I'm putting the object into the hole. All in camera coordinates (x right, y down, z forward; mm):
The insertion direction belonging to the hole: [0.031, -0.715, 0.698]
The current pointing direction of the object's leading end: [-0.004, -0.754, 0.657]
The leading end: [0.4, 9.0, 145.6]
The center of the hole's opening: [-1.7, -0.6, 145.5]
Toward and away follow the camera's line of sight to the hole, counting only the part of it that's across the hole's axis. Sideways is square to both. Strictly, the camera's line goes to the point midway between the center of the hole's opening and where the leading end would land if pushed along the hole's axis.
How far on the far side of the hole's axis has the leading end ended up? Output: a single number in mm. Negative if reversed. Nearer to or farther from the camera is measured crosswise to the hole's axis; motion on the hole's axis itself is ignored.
6.7

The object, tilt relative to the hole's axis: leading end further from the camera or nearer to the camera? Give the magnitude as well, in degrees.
3 degrees nearer

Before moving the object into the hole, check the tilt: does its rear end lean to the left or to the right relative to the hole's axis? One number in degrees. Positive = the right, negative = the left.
2

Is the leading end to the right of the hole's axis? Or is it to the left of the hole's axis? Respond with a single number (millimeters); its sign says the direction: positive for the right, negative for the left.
2.5
